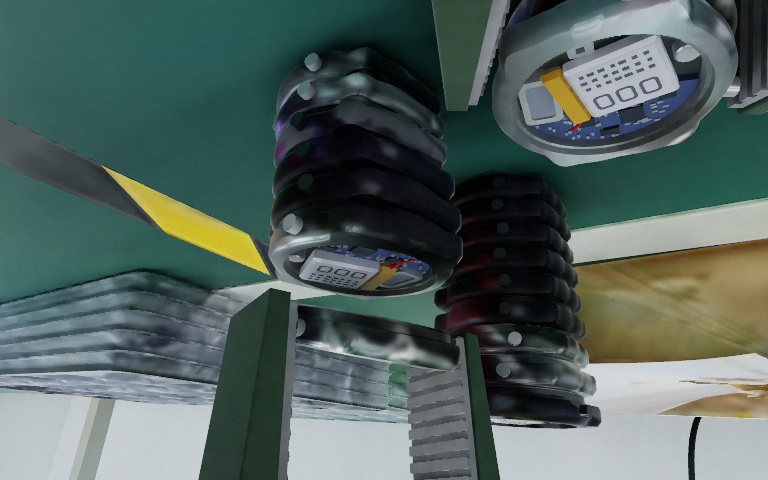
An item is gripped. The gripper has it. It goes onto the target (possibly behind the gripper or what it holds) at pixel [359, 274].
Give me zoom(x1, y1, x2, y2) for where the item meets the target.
zoom(200, 80, 580, 460)
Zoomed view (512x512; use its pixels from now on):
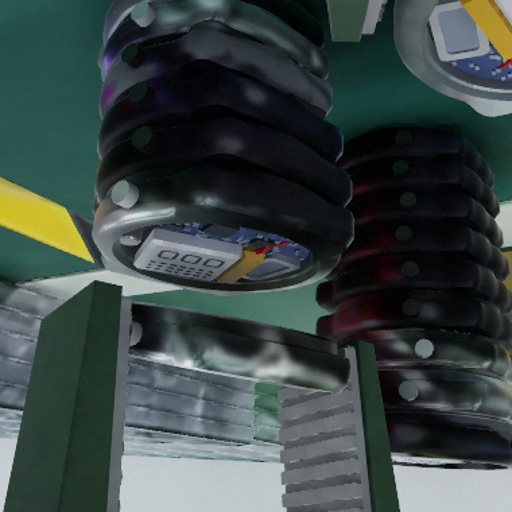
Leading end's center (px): (227, 321)
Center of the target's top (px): (214, 261)
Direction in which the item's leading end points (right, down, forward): [0.18, -0.96, 0.20]
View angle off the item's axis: 87°
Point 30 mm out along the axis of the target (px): (197, 433)
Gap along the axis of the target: 8.2 mm
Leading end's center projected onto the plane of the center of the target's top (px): (231, 280)
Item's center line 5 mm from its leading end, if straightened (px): (225, 347)
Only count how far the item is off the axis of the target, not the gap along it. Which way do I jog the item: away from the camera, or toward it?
toward
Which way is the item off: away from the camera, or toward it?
away
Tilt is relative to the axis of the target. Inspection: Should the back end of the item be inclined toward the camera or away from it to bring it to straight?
The back end should be inclined 11° toward the camera.
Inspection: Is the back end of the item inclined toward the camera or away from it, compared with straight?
The back end is inclined 11° away from the camera.
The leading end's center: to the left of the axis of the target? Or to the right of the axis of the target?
Right
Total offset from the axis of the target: 11.4 mm
